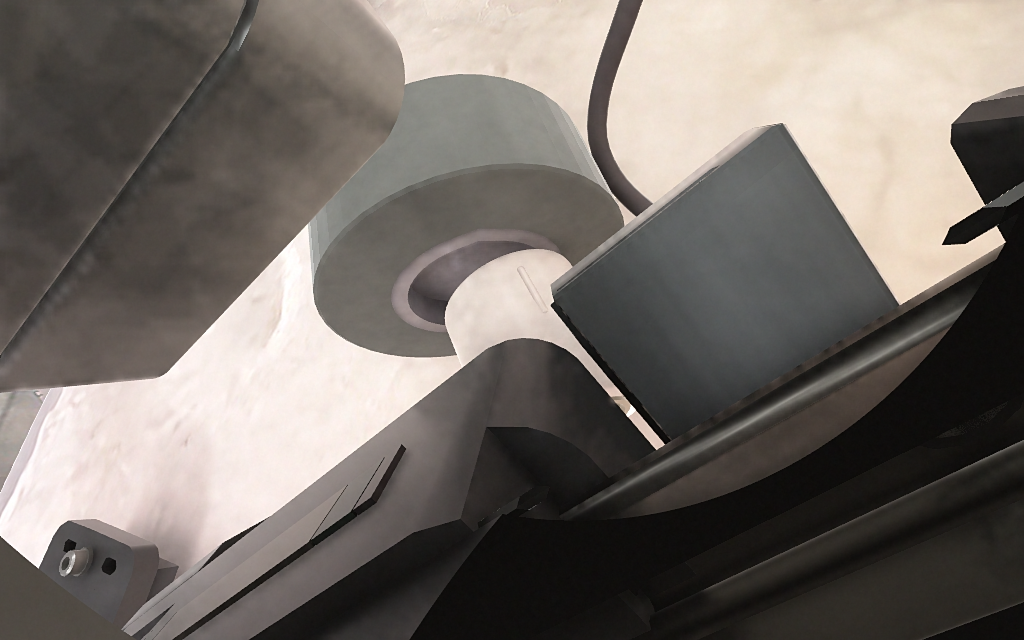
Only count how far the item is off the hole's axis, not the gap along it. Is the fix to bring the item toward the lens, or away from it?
Toward the lens, 2 mm.
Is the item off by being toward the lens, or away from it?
Away from the lens, 2 mm.
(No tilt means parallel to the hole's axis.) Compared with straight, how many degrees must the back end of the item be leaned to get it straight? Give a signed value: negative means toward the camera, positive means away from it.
+6°
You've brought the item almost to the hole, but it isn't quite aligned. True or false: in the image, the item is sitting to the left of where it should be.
False
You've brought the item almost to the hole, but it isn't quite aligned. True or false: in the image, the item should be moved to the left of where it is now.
True
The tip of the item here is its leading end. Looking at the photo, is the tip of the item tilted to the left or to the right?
To the left.
